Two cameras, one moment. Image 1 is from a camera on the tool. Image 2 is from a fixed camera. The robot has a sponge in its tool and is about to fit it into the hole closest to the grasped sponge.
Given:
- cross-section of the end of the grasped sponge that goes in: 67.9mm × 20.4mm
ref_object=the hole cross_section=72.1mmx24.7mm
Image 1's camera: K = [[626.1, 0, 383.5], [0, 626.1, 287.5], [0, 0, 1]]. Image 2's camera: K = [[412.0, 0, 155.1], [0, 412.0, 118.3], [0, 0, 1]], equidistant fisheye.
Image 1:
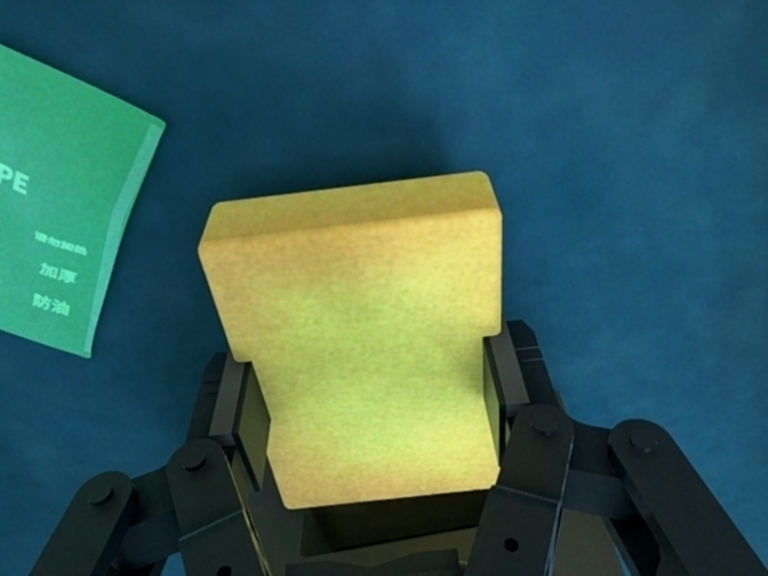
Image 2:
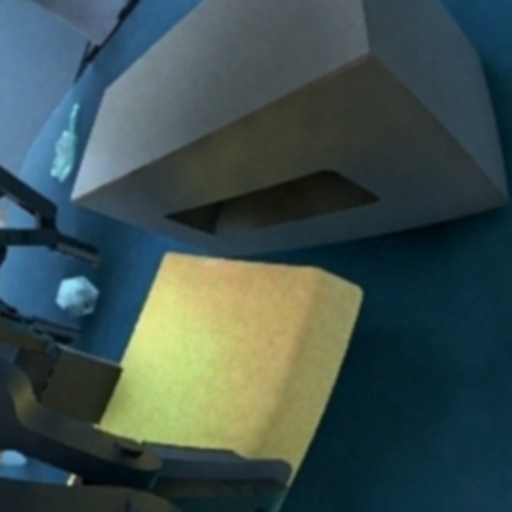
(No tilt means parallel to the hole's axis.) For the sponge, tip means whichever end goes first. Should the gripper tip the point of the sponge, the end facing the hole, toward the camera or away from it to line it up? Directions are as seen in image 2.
Away from it

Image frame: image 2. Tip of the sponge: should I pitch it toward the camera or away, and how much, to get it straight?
Away, 3°

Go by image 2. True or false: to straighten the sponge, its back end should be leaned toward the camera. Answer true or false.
true

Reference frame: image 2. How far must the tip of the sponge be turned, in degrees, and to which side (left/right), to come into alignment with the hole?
9 degrees, left

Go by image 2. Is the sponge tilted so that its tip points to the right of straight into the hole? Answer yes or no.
yes
